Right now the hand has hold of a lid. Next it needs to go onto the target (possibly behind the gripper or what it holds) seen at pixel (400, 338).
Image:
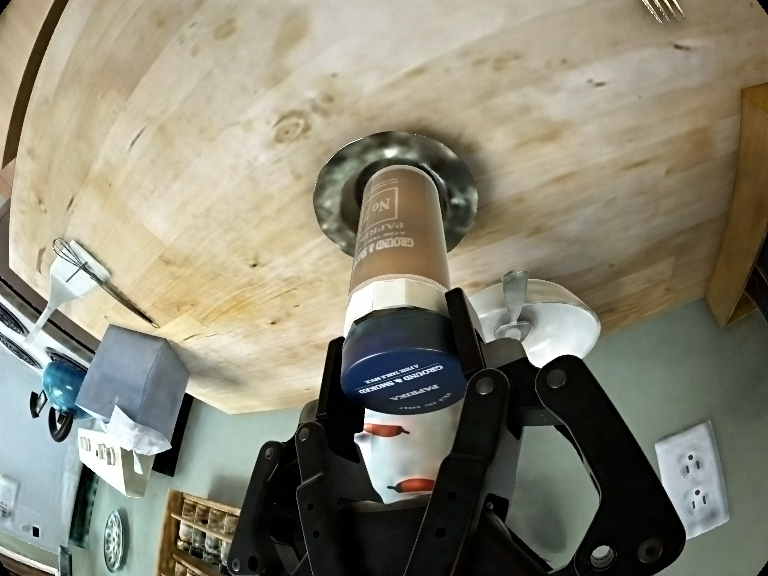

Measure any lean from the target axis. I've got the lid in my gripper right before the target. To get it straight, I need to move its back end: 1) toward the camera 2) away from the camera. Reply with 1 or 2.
2
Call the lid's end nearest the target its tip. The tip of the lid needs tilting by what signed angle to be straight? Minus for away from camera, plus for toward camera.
+6°
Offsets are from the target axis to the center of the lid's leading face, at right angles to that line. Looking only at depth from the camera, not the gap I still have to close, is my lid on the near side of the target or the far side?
It's on the far side.
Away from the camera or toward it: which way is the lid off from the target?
away
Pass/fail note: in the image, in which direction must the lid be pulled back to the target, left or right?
Left
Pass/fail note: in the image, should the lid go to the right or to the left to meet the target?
To the left
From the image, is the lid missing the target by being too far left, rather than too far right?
No
